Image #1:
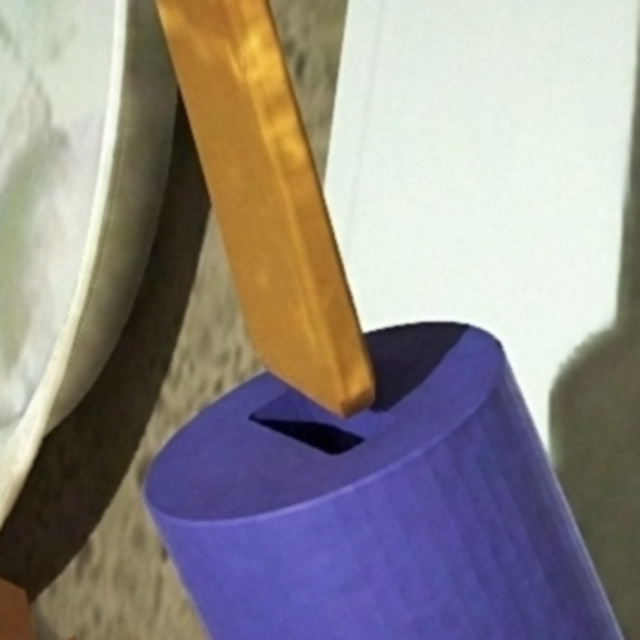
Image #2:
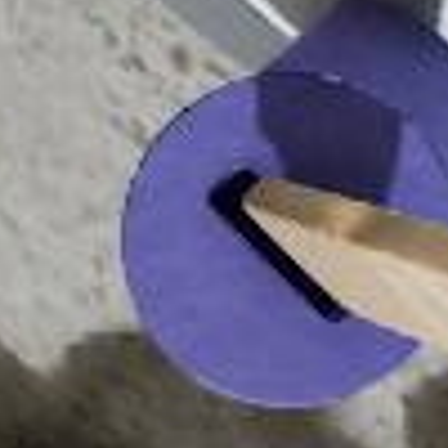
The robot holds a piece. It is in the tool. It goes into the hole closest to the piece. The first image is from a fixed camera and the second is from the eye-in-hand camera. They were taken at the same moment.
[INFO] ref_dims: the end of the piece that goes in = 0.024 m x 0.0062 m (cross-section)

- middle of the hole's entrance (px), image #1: [320, 417]
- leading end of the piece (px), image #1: [319, 386]
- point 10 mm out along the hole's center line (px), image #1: [291, 350]
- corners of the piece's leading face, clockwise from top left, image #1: [259, 369], [297, 350], [382, 404], [343, 425]
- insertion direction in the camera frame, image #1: [0.37, 0.86, 0.35]
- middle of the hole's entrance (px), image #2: [291, 239]
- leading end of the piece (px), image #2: [305, 243]
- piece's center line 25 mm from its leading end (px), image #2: [344, 257]
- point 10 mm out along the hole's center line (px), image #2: [293, 238]
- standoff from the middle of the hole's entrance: 4.5 mm
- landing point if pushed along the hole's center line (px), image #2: [304, 243]
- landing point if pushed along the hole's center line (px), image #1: [332, 416]
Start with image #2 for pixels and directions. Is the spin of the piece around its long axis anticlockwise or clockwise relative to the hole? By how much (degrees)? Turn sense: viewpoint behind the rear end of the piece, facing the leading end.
0.4 degrees anticlockwise
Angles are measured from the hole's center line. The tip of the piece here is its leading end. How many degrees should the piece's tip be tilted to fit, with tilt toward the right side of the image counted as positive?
9.9°
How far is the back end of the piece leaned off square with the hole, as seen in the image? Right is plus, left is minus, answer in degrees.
9.9°
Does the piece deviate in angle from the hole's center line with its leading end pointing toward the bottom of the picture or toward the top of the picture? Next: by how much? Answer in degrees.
5.2 degrees up
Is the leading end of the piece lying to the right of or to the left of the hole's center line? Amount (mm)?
1.9 mm right
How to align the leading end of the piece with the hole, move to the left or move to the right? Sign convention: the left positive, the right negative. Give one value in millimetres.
1.9
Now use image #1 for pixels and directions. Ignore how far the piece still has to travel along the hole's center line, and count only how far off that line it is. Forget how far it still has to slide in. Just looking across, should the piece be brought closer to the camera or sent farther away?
farther away
